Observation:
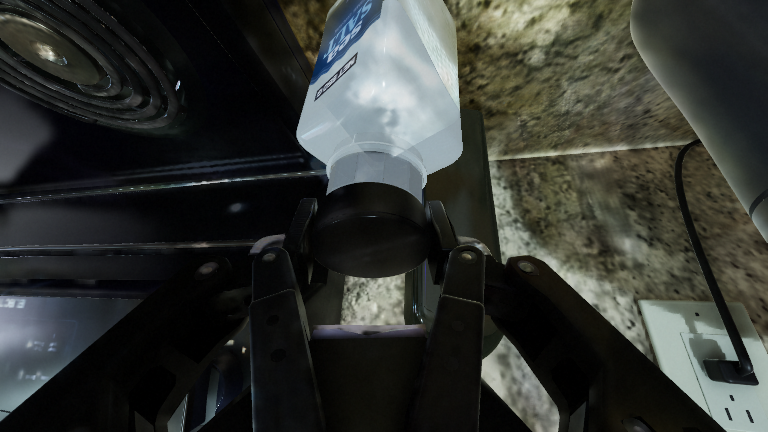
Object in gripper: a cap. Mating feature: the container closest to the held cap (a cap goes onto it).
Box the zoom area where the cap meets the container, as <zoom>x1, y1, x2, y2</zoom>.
<zoom>290, 150, 460, 320</zoom>
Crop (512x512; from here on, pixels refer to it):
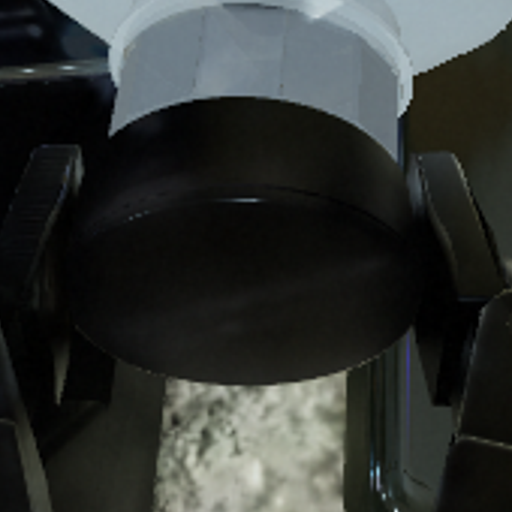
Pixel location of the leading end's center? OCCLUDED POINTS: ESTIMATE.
(246, 212)
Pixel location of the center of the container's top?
(253, 172)
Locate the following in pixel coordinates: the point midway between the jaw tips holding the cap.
(246, 185)
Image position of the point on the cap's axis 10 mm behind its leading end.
(245, 262)
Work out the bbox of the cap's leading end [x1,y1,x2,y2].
[79, 94, 410, 297]
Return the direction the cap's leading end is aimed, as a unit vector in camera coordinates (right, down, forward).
[-0.01, -0.79, 0.62]
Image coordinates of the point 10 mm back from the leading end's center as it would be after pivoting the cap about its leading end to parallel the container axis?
(241, 268)
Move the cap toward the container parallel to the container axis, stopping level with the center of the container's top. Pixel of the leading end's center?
(250, 172)
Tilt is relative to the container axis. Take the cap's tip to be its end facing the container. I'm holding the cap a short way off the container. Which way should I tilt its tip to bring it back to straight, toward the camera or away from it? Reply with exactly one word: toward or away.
toward
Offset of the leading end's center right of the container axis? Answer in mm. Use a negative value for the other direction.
-0.5
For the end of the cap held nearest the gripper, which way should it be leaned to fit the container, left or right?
left
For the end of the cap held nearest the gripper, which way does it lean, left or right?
right
